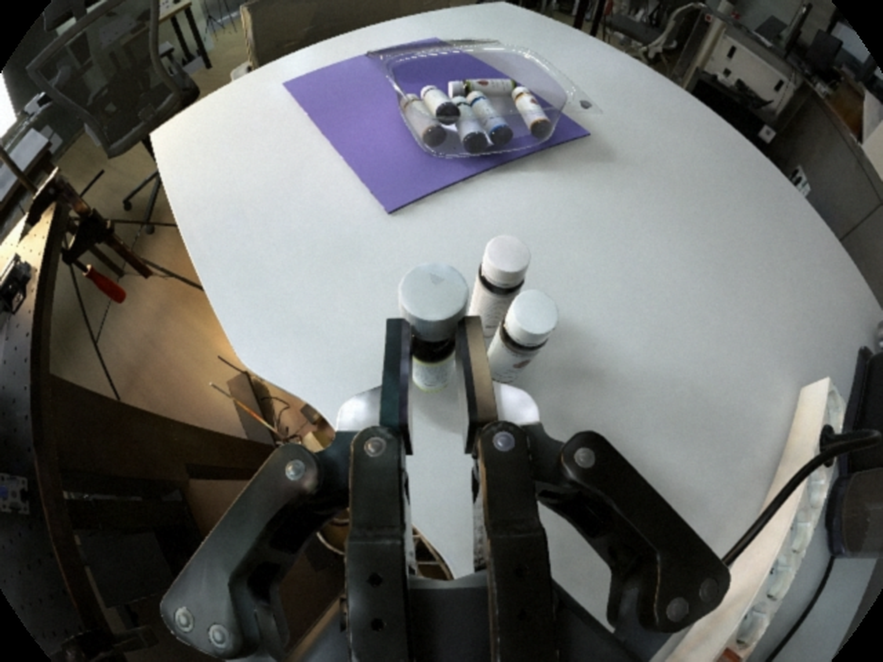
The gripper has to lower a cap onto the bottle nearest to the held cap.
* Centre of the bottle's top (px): (431, 329)
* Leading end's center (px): (433, 312)
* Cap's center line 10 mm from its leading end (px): (433, 296)
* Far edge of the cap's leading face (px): (433, 284)
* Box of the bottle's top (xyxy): [412, 312, 450, 347]
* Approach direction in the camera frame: [-0.03, 0.38, 0.92]
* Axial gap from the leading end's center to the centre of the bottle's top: 31.5 mm
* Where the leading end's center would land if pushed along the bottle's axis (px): (432, 345)
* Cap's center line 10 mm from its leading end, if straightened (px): (433, 297)

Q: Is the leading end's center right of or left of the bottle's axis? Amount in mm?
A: Right, 0.4 mm

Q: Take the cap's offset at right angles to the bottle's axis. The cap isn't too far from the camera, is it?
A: No, it isn't.

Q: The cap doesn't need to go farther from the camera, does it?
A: Yes, it does.

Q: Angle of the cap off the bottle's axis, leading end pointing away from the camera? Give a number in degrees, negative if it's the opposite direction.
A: -3
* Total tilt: 3 degrees
